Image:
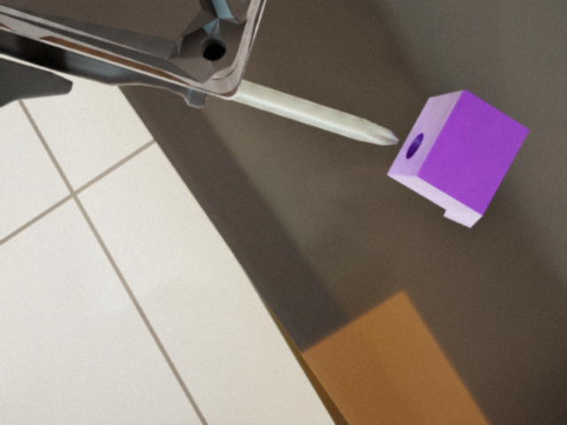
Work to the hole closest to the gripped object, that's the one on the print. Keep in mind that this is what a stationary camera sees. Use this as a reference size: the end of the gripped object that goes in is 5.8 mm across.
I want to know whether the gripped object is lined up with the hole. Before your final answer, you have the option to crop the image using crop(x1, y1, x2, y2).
crop(300, 60, 460, 220)
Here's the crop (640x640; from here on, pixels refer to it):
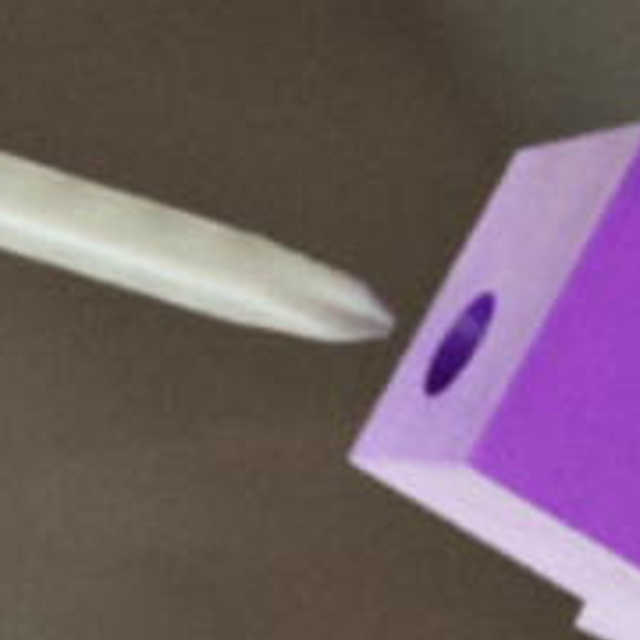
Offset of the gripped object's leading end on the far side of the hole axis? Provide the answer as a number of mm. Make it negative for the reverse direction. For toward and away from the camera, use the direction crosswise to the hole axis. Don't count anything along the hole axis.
8.5
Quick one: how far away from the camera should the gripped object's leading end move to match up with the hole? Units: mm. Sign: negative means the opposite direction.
-8.5
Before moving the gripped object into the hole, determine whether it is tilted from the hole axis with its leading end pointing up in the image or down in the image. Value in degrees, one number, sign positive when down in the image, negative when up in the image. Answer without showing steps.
-12.6
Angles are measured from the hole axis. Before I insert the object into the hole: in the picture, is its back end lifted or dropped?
Dropped
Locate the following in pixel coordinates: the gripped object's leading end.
[390, 325]
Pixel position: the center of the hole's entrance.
[459, 344]
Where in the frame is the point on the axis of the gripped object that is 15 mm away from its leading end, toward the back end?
[181, 258]
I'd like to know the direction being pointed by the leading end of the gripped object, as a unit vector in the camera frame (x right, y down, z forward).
[0.95, 0.28, 0.16]
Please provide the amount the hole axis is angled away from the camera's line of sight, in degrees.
73.7
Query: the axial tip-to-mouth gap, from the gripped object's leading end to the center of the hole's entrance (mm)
2.2
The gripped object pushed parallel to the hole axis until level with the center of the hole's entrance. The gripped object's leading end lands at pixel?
[418, 342]
